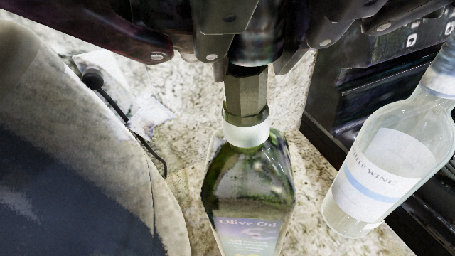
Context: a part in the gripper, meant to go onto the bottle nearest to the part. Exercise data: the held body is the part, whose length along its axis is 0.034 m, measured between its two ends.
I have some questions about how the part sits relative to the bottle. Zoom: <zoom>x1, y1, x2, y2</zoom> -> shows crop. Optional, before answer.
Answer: <zoom>180, 0, 310, 130</zoom>
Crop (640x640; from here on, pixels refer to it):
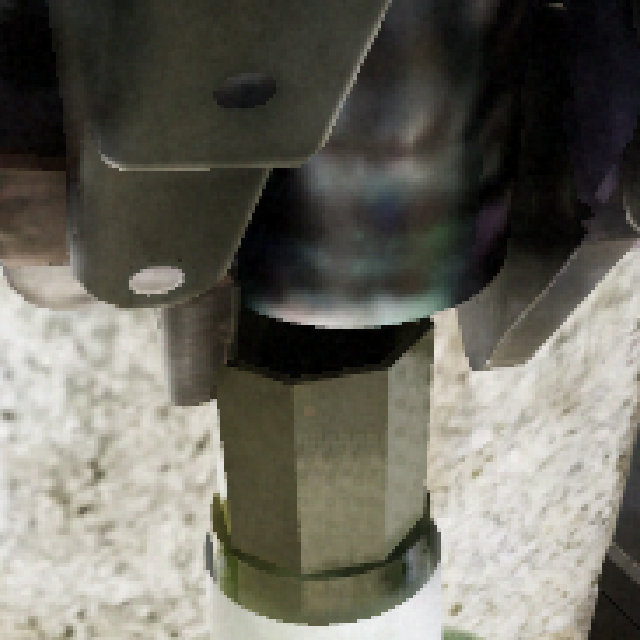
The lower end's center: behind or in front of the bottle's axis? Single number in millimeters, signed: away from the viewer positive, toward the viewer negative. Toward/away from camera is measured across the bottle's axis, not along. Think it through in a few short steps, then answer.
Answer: Lower end at (353, 245), bottle at (313, 319)
Gap along the axis ≈ 7.2 mm
Pushed straight on, it lands at (353, 309)
Its miss has a component of 8.3 px away from the viewer
Scale that way ≈ 4.63 px/mm
Offset = 8.3 / 4.63 = 1.8 mm
Answer: 1.8
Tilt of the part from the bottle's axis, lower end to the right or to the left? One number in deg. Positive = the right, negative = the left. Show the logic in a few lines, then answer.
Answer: Lower end at (353, 245)
10 mm back along its center line: (354, 147)
If it were straight, that would be at (353, 145)
The difference has a component of 1.3 px to the right
At about 10.47 px/mm, that's 1.3 / 10.47 = 0.1 mm
Its top leans asin(0.1 / 10) = 1° that way, so its lower end points to the left
Answer: -1
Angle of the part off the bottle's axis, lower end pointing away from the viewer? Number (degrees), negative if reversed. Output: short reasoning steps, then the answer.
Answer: If it were straight, the part would be seen about 65° from end-on
It's seen about 62° from end-on
Its top leans 65 - 62 = 3° toward the viewer, so its lower end points away from the viewer
Answer: 3
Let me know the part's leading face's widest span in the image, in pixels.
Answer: 303 px
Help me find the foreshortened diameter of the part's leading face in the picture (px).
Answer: 150 px
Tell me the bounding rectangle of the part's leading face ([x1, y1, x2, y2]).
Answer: [204, 177, 507, 327]
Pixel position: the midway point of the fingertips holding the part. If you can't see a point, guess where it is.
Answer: (333, 309)
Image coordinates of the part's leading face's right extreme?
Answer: (506, 239)
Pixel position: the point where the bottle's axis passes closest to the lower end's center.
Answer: (311, 255)
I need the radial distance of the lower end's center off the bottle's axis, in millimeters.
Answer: 4.7 mm
